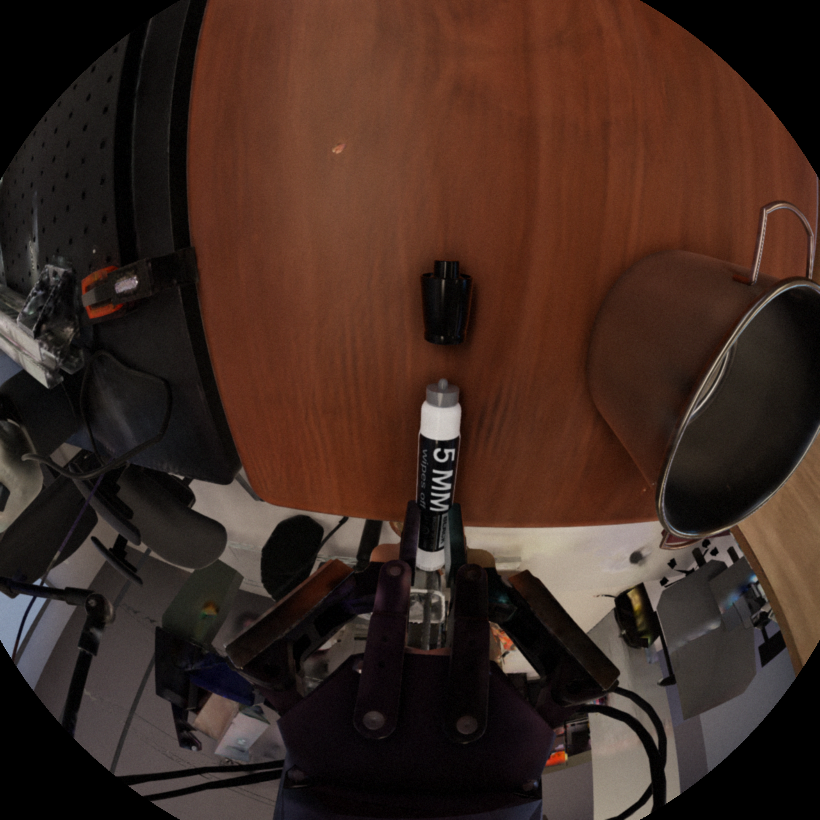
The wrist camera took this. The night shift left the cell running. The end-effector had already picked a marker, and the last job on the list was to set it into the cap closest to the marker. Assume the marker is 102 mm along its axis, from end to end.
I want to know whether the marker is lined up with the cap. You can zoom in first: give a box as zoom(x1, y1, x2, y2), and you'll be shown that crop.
zoom(370, 320, 590, 540)
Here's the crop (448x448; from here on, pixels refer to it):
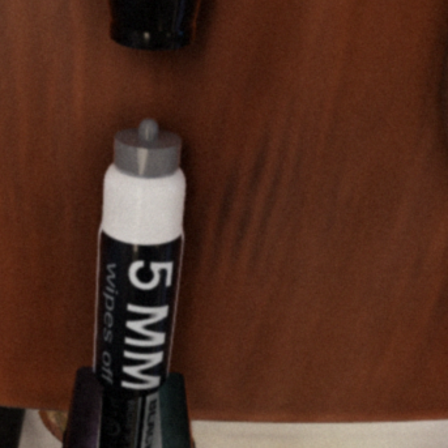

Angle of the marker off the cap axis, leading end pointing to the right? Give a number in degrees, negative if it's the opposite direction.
1

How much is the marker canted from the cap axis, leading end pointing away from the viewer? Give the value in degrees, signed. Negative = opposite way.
9

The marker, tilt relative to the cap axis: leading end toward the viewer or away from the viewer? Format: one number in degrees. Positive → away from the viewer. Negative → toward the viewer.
9
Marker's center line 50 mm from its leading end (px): (134, 334)
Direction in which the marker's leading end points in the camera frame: [0.02, -0.92, -0.38]
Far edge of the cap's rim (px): (152, 25)
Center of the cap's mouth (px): (151, 36)
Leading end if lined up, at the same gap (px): (148, 123)

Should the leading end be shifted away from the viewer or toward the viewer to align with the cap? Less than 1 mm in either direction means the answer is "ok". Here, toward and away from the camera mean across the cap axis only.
Toward

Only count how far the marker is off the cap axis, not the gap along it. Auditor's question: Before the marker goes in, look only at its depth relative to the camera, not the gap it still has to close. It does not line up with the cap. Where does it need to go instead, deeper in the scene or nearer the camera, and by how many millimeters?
Nearer the camera, 2 mm
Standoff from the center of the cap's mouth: 0.017 m
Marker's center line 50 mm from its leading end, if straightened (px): (138, 312)
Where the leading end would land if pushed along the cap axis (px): (152, 33)
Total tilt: 9 deg
